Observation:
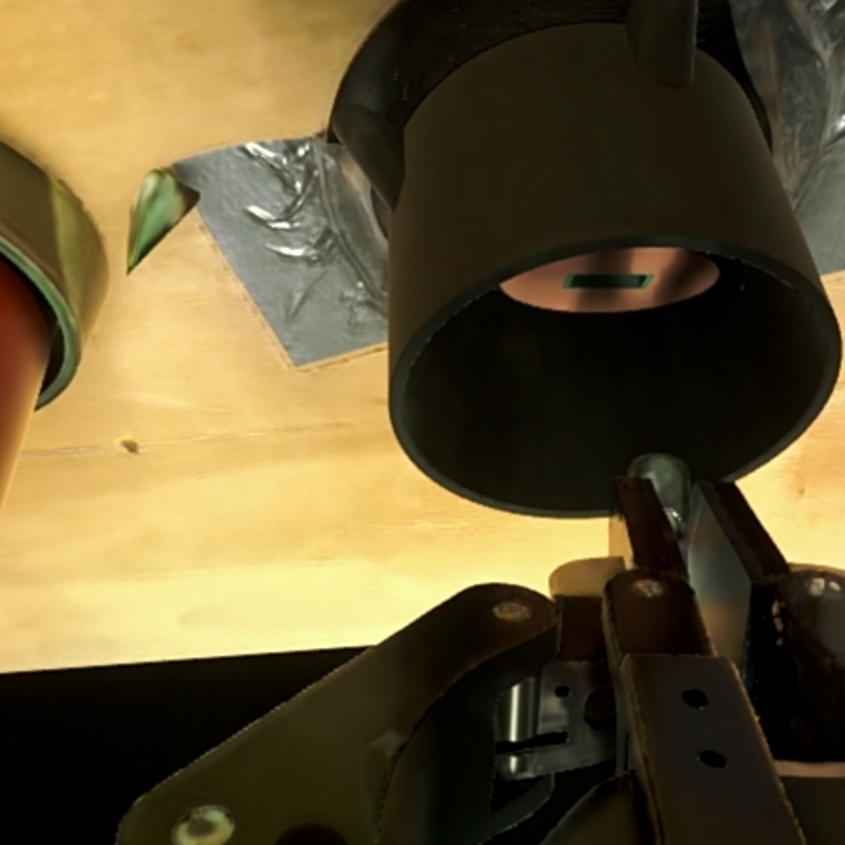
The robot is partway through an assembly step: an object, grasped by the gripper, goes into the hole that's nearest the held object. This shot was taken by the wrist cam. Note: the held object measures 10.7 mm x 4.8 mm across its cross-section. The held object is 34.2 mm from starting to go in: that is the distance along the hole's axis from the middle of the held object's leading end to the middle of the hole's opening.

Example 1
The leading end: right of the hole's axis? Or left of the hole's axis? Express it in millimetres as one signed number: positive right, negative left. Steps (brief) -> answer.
Leading end at [658, 455], hole at [607, 281]
Gap along the axis ≈ 34.2 mm
Pushed straight in, it lands at [651, 273]
Its miss has a component of 44.5 px right
Scale that way ≈ 5.38 px/mm
Offset = 44.5 / 5.38 = 8.3 mm
So: 8.3
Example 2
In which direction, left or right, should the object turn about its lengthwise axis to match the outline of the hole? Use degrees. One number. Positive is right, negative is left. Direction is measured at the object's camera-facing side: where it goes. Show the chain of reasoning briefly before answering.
Across its leading end, its midline runs from [636, 453] to [679, 457]
Matched to the hole, that would run from [632, 454] to [683, 455]
So it's rolled about 22° right
So: -22
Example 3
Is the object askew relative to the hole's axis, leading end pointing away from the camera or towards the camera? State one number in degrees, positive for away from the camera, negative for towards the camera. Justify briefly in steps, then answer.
If it were straight, the object would be seen about 82° from end-on
It's seen about 82° from end-on
Its rear end leans 82 - 82 = 0°
So: 0
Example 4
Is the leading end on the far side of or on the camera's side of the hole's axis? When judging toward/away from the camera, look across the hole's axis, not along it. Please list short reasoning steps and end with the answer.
Leading end at [658, 455], hole at [607, 281]
Gap along the axis ≈ 34.2 mm
Pushed straight in, it lands at [651, 273]
Its miss has a component of 5.3 px towards the camera
Scale that way ≈ 1.66 px/mm
Offset = 5.3 / 1.66 = 3.2 mm
So: camera's side
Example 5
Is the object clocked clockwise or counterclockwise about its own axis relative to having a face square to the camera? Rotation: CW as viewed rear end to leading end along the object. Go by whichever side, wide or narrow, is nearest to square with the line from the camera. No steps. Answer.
clockwise
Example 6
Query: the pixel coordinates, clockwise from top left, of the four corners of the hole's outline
[573, 274], [648, 274], [640, 288], [568, 287]
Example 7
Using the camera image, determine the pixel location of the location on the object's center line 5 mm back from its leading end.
[658, 483]
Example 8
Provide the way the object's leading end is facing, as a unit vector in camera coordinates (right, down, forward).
[0.02, -0.98, 0.20]
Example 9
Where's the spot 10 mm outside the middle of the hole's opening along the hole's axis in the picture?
[608, 331]
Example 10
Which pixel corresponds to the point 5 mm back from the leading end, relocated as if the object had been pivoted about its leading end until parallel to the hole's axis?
[659, 483]
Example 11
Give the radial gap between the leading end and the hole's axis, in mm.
8.8 mm
